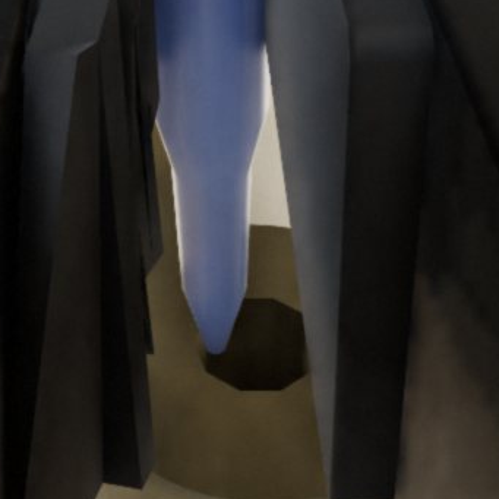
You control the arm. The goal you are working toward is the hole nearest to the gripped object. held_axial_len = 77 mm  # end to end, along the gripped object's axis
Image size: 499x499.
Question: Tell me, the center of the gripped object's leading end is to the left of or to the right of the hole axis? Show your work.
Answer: Leading end at (216, 346), hole at (257, 342)
Gap along the axis ≈ 3.2 mm
Pushed straight in, it lands at (216, 371)
Its miss has a component of 40.9 px left
Scale that way ≈ 10.23 px/mm
Offset = 40.9 / 10.23 = 4.0 mm
=> Left
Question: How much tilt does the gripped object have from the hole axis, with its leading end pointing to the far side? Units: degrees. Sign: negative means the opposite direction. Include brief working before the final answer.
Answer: If it were straight, the gripped object would be seen about 45° from end-on
It's seen about 43° from end-on
Its rear end leans 45 - 43 = 2° to the near side, so its leading end points to the far side
=> 2
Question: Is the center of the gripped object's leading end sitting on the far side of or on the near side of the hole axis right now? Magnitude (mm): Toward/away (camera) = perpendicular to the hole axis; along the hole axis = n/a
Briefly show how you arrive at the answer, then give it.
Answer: Leading end at (216, 346), hole at (257, 342)
Gap along the axis ≈ 3.2 mm
Pushed straight in, it lands at (216, 371)
Its miss has a component of 30.1 px to the near side
Scale that way ≈ 7.98 px/mm
Offset = 30.1 / 7.98 = 3.8 mm
=> Near side, 3.8 mm
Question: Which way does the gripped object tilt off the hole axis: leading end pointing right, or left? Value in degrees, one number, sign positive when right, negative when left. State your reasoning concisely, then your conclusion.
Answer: Leading end at (216, 346)
30 mm back along its center line: (209, 80)
If it were straight, that would be at (214, 73)
The difference has a component of 4.6 px left
At about 11.91 px/mm, that's 4.6 / 11.91 = 0.4 mm
Its rear end leans asin(0.4 / 30) = 1° that way, so its leading end points right
=> 1
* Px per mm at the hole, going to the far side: 7.7
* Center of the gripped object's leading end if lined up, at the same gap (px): (257, 317)
